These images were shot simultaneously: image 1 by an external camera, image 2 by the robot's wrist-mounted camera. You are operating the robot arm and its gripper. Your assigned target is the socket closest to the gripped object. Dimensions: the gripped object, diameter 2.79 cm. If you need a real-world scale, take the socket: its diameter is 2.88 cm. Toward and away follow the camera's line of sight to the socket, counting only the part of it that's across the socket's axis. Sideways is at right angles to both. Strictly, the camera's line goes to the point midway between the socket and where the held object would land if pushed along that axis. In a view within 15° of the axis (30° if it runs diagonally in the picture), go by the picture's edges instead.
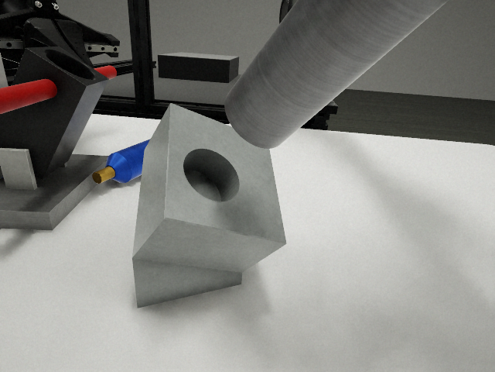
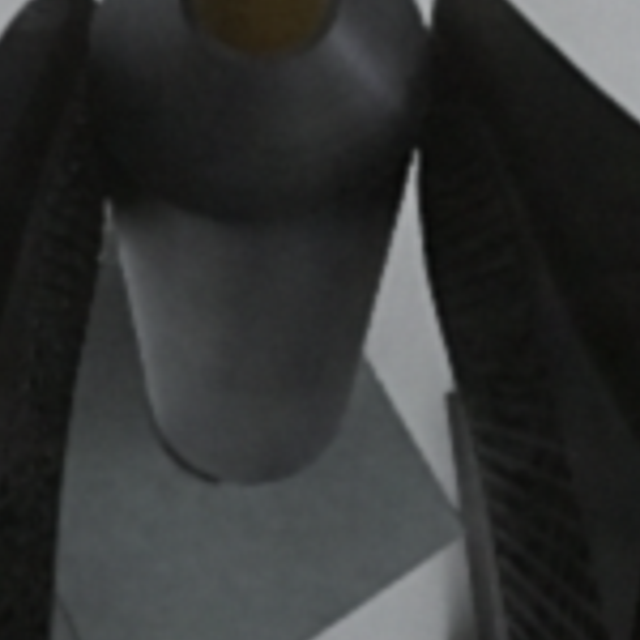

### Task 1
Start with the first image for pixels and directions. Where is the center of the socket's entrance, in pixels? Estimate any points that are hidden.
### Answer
[212, 174]
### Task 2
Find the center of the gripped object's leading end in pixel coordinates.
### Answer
[254, 119]
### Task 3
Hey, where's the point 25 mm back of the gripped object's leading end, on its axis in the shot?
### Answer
[294, 76]
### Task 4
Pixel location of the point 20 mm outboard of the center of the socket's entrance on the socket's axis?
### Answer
[235, 147]
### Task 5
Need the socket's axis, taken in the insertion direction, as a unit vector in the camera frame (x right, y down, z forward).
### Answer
[-0.54, 0.52, 0.66]
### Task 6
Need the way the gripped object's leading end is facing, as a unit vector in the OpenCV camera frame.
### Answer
[-0.51, 0.41, 0.76]
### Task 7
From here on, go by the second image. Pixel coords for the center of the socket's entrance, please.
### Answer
[232, 386]
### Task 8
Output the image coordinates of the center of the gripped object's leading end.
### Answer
[250, 378]
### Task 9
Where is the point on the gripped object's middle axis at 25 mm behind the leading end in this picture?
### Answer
[251, 325]
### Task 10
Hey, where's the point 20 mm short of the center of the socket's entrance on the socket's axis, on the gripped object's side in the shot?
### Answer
[236, 373]
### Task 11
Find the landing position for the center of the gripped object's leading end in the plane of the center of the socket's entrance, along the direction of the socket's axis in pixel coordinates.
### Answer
[241, 400]
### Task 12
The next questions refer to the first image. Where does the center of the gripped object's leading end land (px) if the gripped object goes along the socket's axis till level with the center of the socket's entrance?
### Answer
[212, 169]
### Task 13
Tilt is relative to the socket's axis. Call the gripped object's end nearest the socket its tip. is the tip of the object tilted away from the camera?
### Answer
yes
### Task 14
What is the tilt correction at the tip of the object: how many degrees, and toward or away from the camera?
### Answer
9° toward the camera
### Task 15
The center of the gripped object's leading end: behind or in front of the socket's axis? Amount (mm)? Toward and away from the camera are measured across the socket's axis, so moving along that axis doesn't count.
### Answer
2.0 mm behind
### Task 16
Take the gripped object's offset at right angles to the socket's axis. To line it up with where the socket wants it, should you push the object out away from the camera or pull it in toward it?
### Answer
Pull in
